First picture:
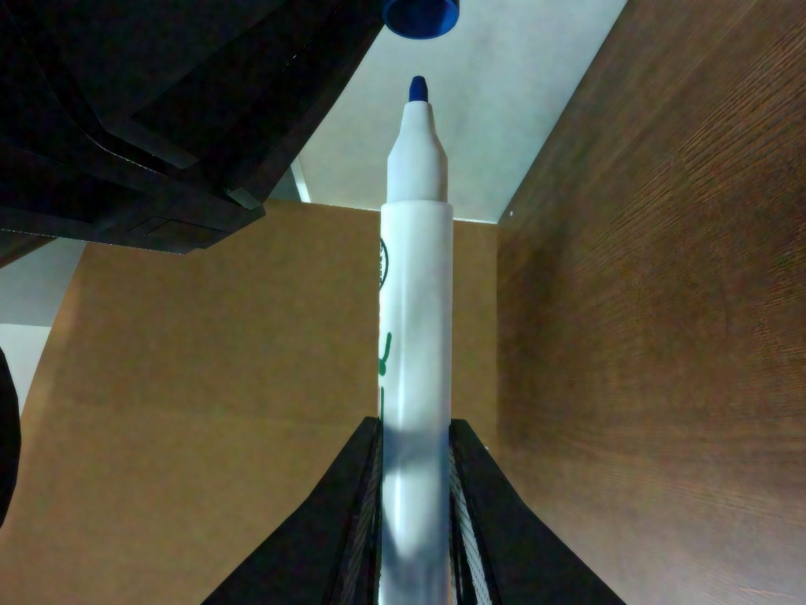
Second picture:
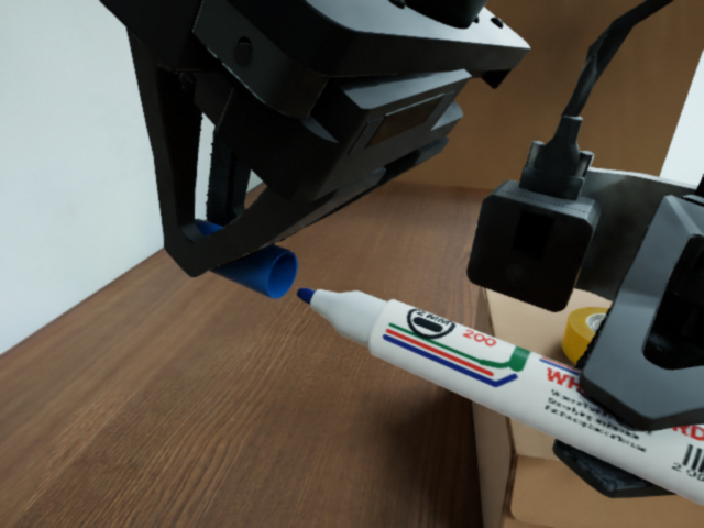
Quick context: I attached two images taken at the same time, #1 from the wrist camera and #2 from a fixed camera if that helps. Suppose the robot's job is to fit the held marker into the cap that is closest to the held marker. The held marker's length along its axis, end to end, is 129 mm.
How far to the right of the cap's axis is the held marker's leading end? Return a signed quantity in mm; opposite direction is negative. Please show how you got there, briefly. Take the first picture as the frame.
Leading end at (418, 75), cap at (420, 17)
Gap along the axis ≈ 9.1 mm
Pushed straight in, it lands at (419, 31)
Its miss has a component of 0.8 px left
Scale that way ≈ 4.88 px/mm
Offset = 0.8 / 4.88 = 0.2 mm
Answer: -0.2
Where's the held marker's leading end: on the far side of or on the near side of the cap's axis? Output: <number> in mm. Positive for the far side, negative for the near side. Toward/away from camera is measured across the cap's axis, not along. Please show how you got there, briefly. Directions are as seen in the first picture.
The first picture: leading end at (418, 75), cap at (420, 17)
The second picture: leading end at (297, 291), cap at (282, 274)
Let g be the gap along the axis, d the offset away from the first picture's camera, and s the offset to the right in the first picture
s ≈ -0.2 mm
In the first picture it looks 10.2 mm out along the axis: 0.85 g + 0.53 d = 10.2
In the second picture it looks 5.7 mm out along the axis: 0.85 g - 0.42 d + 0.32 s = 5.7
Solving: g = 9.1 mm, d = 4.7 mm
Answer: 4.7
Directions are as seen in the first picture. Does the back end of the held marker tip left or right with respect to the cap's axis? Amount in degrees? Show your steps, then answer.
Leading end at (418, 75)
50 mm back along its center line: (415, 311)
If it were straight, that would be at (413, 311)
The difference has a component of 1.6 px right
At about 4.64 px/mm, that's 1.6 / 4.64 = 0.3 mm
Its back end leans asin(0.3 / 50) = 0° that way
Answer: 0°
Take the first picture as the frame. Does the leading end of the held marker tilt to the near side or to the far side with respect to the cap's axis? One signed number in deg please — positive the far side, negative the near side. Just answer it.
0
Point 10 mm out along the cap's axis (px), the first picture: (419, 68)
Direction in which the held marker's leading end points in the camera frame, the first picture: [0.01, -1.00, -0.04]
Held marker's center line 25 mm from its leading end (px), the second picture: (374, 323)
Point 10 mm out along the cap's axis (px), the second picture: (309, 285)
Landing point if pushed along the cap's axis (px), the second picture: (272, 281)
